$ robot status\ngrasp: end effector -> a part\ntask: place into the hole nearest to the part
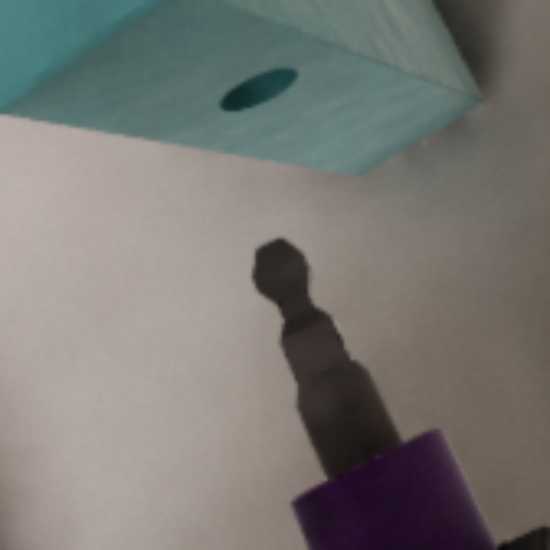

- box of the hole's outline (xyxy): [220, 67, 297, 111]
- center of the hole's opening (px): [259, 89]
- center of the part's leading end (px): [269, 243]
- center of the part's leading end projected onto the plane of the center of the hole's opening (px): [203, 89]
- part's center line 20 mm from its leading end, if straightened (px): [343, 416]
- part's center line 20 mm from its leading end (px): [345, 416]

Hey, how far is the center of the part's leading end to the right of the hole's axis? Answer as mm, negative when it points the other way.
-6

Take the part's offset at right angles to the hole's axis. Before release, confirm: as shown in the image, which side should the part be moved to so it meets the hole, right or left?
Right
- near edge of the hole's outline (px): [253, 76]

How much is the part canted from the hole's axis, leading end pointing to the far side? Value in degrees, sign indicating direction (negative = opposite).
-3

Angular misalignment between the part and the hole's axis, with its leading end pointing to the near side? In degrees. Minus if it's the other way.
3

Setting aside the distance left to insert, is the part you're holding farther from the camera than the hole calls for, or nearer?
Nearer

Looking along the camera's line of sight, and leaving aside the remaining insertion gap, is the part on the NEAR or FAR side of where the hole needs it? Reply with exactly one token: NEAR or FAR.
NEAR
